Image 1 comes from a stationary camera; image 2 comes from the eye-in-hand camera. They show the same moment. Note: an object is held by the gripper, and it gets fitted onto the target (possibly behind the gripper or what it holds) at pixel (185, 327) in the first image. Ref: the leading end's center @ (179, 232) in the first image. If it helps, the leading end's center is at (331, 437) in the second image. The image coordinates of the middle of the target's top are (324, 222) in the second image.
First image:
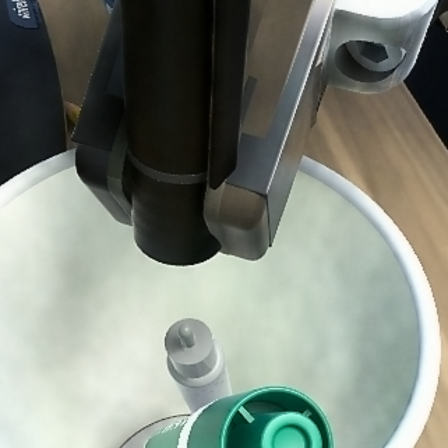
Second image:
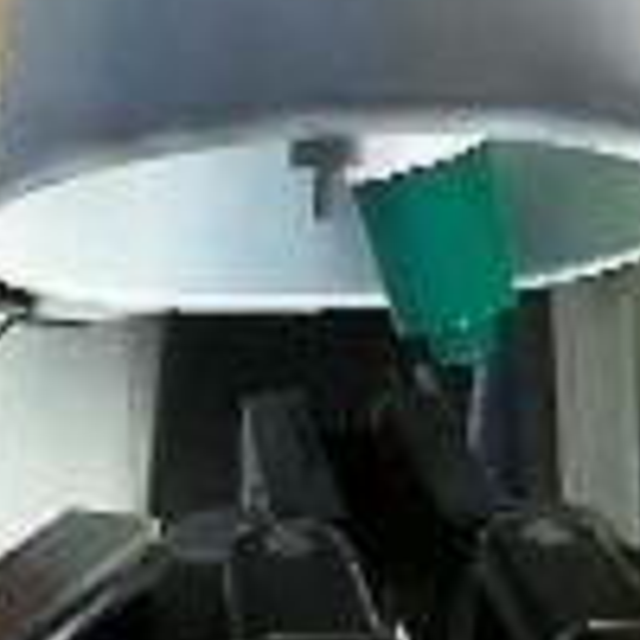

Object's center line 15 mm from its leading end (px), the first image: (180, 135)
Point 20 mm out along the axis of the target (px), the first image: (185, 248)
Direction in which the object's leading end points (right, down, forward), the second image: [-0.03, -1.00, 0.07]
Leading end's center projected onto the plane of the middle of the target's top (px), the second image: (323, 228)
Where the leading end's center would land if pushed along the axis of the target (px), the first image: (181, 342)
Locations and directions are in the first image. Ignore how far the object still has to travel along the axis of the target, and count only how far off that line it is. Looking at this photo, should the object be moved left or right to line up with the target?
It should be moved right.
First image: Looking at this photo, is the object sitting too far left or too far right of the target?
It's sitting too far left.
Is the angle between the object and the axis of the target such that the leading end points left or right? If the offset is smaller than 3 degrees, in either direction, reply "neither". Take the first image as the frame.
neither
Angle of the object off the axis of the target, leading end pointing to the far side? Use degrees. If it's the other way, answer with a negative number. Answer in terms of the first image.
-3
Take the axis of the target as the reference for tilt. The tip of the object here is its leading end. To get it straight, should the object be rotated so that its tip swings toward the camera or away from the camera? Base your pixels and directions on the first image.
Away from the camera
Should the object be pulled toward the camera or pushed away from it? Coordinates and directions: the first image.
pushed
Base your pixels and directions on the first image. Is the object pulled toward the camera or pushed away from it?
pulled
